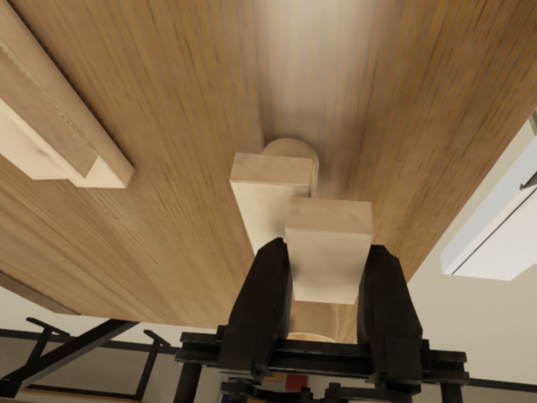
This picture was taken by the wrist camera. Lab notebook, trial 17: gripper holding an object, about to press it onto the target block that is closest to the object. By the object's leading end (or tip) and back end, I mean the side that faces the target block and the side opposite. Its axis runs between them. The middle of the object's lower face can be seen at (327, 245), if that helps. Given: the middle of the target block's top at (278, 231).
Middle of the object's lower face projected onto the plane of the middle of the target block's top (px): (328, 237)
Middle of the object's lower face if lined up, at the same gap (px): (277, 239)

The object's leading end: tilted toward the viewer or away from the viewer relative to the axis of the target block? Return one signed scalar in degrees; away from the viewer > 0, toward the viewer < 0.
1

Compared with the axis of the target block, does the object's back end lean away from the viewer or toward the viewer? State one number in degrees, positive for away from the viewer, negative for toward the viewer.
-1
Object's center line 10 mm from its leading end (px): (326, 265)
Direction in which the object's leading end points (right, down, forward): [0.08, -0.86, 0.50]
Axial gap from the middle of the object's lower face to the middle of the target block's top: 4 mm
